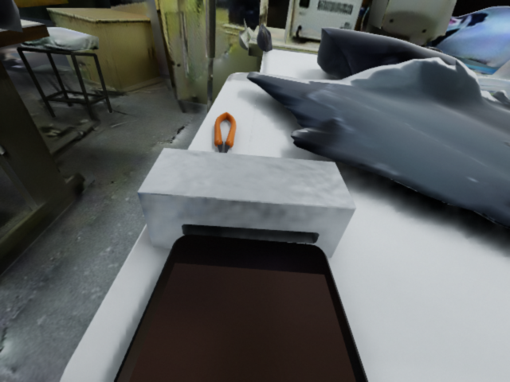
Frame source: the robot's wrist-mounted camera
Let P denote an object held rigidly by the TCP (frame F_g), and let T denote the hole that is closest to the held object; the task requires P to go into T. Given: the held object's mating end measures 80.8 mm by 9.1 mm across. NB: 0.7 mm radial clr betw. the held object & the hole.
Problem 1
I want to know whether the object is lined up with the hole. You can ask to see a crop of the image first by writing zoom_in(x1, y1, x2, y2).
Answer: zoom_in(90, 132, 340, 382)
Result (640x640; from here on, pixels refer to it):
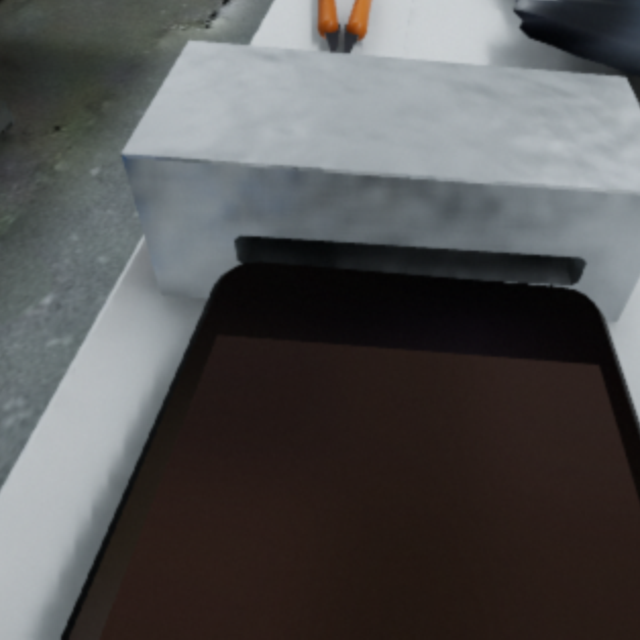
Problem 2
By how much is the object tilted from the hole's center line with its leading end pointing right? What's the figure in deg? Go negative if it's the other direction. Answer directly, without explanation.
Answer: 1
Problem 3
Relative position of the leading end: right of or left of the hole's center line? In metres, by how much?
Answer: 0.0001 m left
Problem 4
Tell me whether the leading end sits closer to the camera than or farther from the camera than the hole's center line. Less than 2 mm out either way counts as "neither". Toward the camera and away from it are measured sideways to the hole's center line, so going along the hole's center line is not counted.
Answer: Closer
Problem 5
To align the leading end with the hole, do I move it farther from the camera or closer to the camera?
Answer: Farther
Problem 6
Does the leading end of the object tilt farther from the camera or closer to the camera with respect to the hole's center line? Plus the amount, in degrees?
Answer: 9° farther
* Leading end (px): (411, 285)
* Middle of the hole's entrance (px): (412, 261)
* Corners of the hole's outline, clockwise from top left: (233, 234), (588, 258), (577, 286), (237, 264)
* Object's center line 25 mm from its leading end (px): (408, 379)
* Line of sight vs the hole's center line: 50°
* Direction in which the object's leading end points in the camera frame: [0.01, -0.51, 0.86]
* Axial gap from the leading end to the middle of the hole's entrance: 0.0098 m
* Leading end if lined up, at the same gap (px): (411, 295)
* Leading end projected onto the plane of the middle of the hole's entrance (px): (412, 251)
